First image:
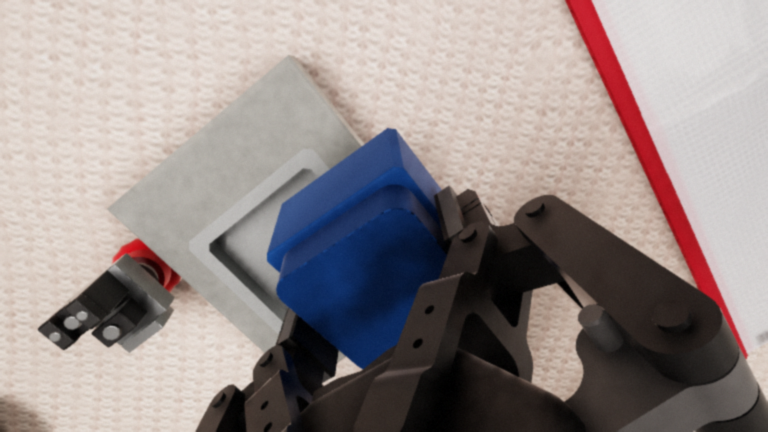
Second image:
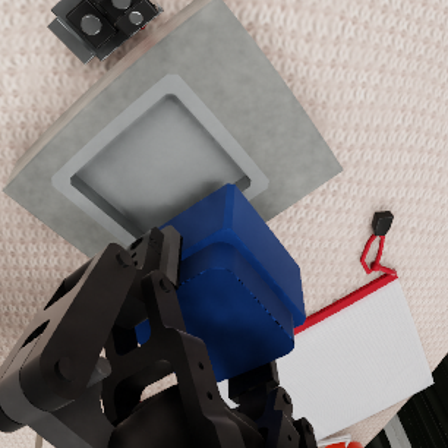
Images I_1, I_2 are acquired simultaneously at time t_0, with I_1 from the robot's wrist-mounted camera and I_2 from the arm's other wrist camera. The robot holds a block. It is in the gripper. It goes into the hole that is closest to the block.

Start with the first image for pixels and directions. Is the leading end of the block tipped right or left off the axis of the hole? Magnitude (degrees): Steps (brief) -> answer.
Leading end at [377, 217]
50 mm back along its center line: [383, 294]
If it were straight, that would be at [392, 267]
The difference has a component of 8.8 px left
At about 3.01 px/mm, that's 8.8 / 3.01 = 2.9 mm
Its back end leans asin(2.9 / 50) = 3° that way, so its leading end points right
Answer: Right, 3 degrees

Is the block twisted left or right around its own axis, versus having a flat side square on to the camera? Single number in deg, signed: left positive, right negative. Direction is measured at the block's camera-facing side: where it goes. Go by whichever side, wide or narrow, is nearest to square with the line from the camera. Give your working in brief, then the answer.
Across its leading end, its midline runs from [325, 252] to [435, 180]
Square to the camera, that would run from [309, 222] to [446, 213]
So it's rolled about 33° left
Answer: 33

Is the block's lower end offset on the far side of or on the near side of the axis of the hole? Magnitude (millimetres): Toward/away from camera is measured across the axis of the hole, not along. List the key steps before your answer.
The first image: leading end at [377, 217], hole at [301, 255]
The second image: leading end at [216, 257], hole at [161, 181]
Let g be the gap along the axis, d the offset away from the first image's camera, and s the offset to the right in the first image
s ≈ 34.8 mm
In the first image it looks -20.6 mm out along the axis: 0.41 g + 0.9 d - 0.18 s = -20.6
In the second image it looks 38.6 mm out along the axis: 0.5 g - 0.01 d + 0.87 s = 38.6
Solving: g = 16.2 mm, d = -23.3 mm
Answer: Near side, 23.3 mm

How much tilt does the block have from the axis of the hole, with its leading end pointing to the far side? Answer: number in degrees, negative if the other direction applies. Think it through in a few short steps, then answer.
Leading end at [377, 217]
50 mm back along its center line: [383, 294]
If it were straight, that would be at [392, 267]
The difference has a component of 28.8 px to the far side
At about 2.72 px/mm, that's 28.8 / 2.72 = 10.6 mm
Its back end leans asin(10.6 / 50) = 12° that way, so its leading end points to the near side
Answer: -12

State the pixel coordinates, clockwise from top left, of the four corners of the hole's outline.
[205, 247], [307, 164], [392, 263], [297, 335]

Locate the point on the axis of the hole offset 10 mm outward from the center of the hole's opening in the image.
[300, 264]

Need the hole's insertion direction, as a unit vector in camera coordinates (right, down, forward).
[-0.11, -0.32, 0.94]

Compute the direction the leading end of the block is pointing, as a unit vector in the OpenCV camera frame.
[-0.05, -0.51, 0.86]

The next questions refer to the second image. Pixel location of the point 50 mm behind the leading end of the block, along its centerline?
[207, 332]

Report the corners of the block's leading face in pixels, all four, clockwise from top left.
[130, 245], [232, 179], [302, 269], [204, 318]

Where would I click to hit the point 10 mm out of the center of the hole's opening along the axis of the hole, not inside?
[162, 192]

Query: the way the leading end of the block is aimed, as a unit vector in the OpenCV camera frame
[0.08, -0.62, 0.78]

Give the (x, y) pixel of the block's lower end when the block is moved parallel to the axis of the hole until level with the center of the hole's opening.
[212, 236]

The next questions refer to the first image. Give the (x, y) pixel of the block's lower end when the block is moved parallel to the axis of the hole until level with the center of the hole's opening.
[374, 206]
